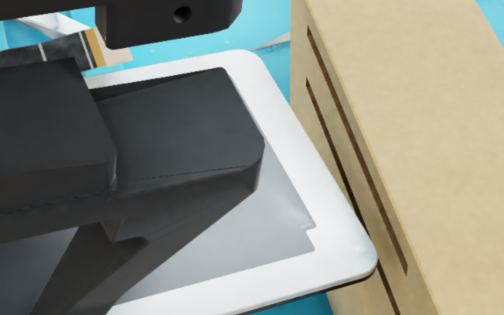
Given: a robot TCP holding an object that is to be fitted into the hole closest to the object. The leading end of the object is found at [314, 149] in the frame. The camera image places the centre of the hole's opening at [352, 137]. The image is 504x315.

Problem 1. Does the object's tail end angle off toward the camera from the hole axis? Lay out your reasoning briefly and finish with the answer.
Leading end at [314, 149]
10 mm back along its center line: [275, 158]
If it were straight, that would be at [272, 158]
The difference has a component of 1.4 px toward the camera
At about 0.68 px/mm, that's 1.4 / 0.68 = 2.1 mm
Its tail end leans asin(2.1 / 10) = 12° that way, so its leading end points away from the camera
Final answer: Yes

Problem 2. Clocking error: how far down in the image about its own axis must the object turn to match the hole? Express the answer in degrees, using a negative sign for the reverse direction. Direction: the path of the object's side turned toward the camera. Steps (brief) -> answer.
Across its leading end, its midline runs from [257, 55] to [382, 262]
Matched to the hole, that would run from [257, 53] to [382, 263]
So it's rolled about 1° up in the image
Final answer: 1

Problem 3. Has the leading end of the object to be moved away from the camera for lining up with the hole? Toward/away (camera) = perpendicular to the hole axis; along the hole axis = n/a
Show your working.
Leading end at [314, 149], hole at [352, 137]
Gap along the axis ≈ 8.1 mm
Pushed straight in, it lands at [347, 142]
Its miss has a component of 5.2 px away from the camera
Scale that way ≈ 1.0 px/mm
Offset = 5.2 / 1.0 = 5.2 mm
Final answer: No

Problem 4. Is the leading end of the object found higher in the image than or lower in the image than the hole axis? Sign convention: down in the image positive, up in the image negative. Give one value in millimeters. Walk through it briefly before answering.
Leading end at [314, 149], hole at [352, 137]
Gap along the axis ≈ 8.1 mm
Pushed straight in, it lands at [347, 142]
Its miss has a component of 4.2 px down in the image
Scale that way ≈ 4.35 px/mm
Offset = 4.2 / 4.35 = 1.0 mm
Final answer: 1.0

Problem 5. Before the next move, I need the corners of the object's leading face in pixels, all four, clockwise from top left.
[257, 51], [383, 258], [381, 266], [256, 59]

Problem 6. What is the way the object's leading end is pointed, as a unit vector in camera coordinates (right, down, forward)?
[0.91, -0.20, 0.37]

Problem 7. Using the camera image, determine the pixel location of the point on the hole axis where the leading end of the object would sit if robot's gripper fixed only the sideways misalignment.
[318, 144]
